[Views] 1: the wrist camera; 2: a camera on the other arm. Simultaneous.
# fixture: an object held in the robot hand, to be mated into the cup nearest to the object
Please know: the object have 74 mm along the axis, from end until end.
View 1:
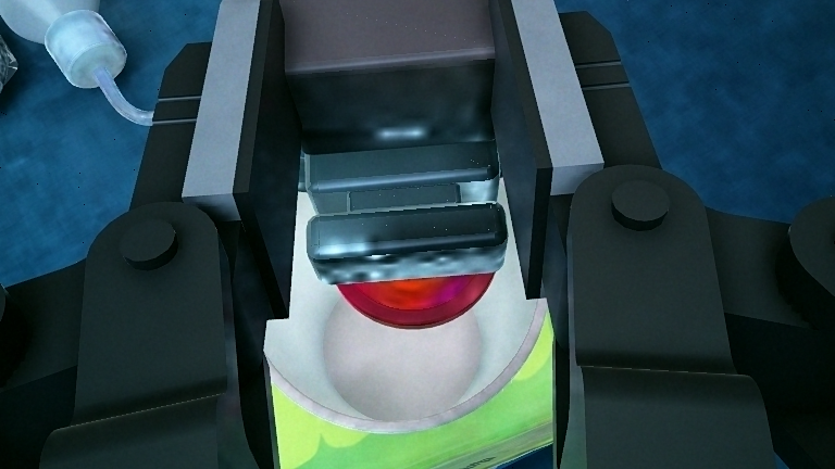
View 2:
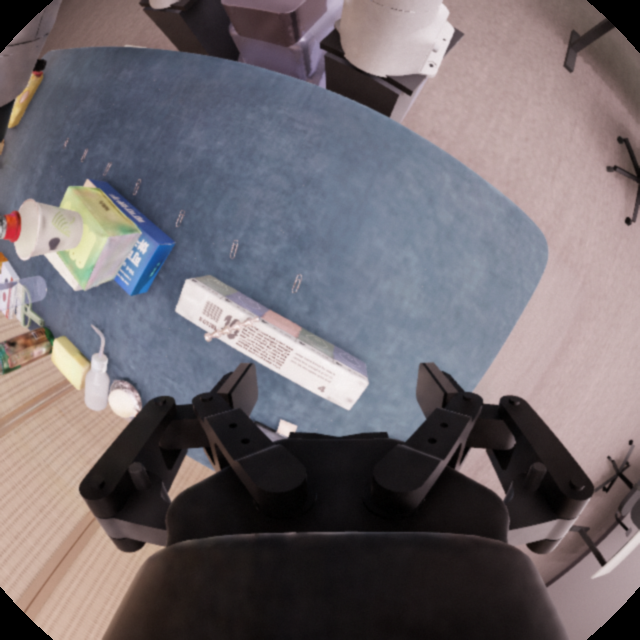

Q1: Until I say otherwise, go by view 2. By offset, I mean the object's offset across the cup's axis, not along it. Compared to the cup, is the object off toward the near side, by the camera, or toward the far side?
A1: Toward the far side, 3.9 mm.
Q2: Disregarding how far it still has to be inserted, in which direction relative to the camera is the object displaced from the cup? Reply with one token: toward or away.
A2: away
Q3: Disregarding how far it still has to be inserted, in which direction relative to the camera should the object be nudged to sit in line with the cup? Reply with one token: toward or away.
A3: toward
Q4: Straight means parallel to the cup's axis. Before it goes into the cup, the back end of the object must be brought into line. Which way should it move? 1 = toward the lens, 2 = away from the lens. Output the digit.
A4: 1
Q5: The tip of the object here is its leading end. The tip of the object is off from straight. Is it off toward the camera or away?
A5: toward
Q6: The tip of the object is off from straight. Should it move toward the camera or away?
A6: away
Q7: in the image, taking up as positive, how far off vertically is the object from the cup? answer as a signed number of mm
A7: +4.1 mm
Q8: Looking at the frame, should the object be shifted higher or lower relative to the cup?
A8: Lower
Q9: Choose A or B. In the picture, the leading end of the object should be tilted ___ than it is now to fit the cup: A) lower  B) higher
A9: A
